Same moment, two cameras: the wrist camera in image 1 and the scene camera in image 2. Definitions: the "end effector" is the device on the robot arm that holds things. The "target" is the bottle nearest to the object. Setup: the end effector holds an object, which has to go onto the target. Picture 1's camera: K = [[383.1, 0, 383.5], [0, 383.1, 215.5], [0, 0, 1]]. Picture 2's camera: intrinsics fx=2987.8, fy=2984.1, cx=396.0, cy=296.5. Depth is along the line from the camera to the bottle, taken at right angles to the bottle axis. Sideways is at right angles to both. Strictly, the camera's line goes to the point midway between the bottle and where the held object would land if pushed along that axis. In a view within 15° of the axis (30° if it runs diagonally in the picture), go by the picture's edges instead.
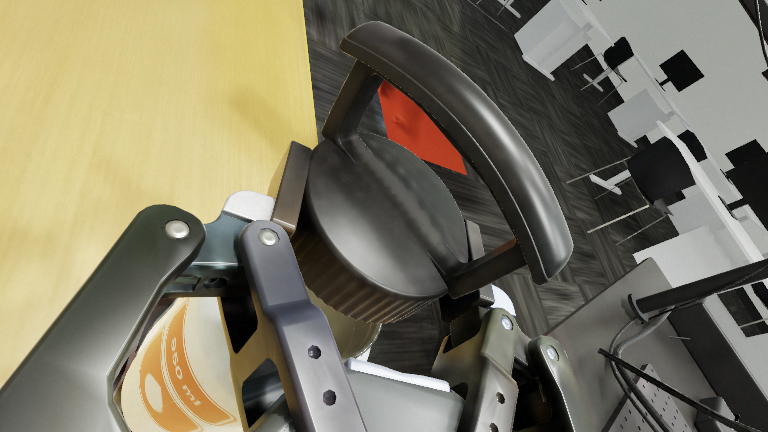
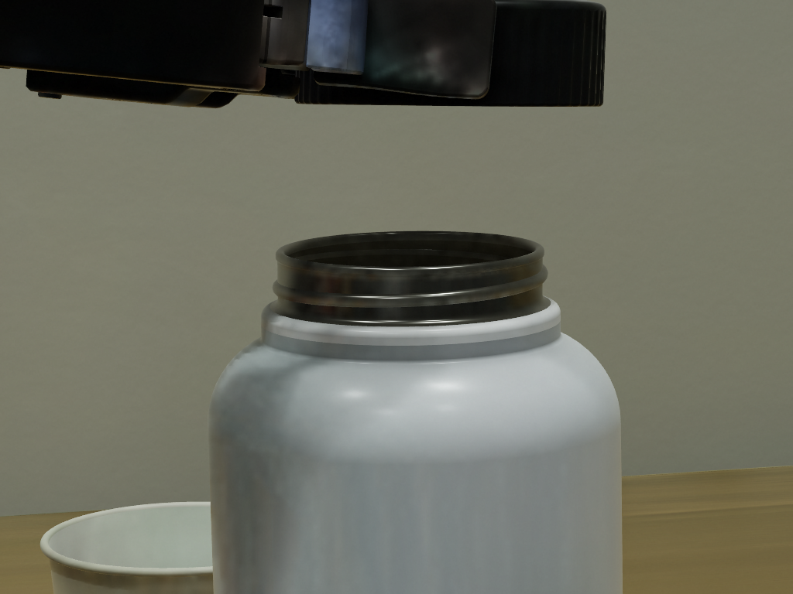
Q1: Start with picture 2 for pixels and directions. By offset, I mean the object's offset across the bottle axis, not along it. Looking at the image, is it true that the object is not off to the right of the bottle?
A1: No
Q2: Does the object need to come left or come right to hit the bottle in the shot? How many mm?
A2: Left, 8.9 mm
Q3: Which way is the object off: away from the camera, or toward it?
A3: away
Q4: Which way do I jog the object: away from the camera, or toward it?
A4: toward
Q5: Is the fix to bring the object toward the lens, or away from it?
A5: Toward the lens, 5.8 mm.
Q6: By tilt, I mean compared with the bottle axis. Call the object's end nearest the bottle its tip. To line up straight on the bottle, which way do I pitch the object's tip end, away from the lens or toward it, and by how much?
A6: Away from the lens, 5°
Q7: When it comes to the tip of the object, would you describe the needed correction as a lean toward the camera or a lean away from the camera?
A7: Away
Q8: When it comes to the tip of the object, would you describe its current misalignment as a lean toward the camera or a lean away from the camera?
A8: Toward
